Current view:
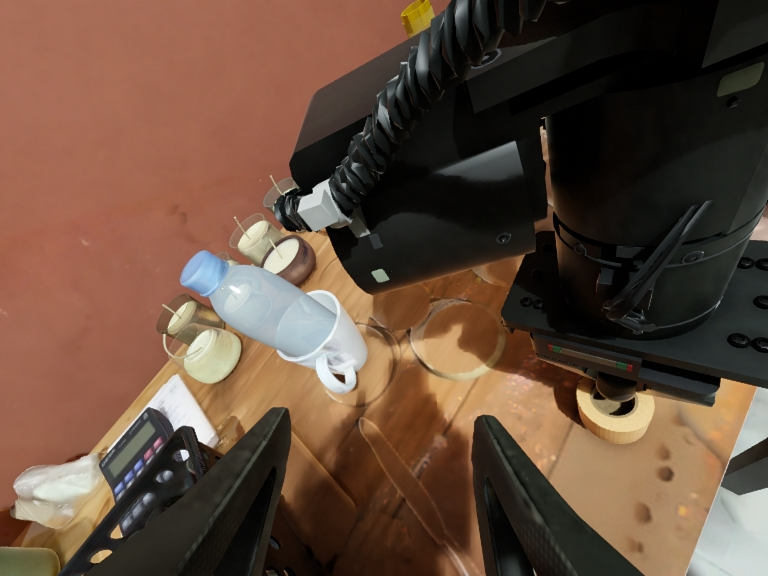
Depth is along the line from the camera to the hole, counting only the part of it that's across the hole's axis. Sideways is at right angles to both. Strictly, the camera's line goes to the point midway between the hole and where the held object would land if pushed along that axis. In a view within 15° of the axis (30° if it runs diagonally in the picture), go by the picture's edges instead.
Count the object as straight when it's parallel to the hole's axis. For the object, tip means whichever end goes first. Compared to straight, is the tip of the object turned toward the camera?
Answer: Yes
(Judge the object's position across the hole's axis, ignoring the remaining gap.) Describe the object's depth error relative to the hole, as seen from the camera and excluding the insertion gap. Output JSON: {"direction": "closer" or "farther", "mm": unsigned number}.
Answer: {"direction": "farther", "mm": 7.2}
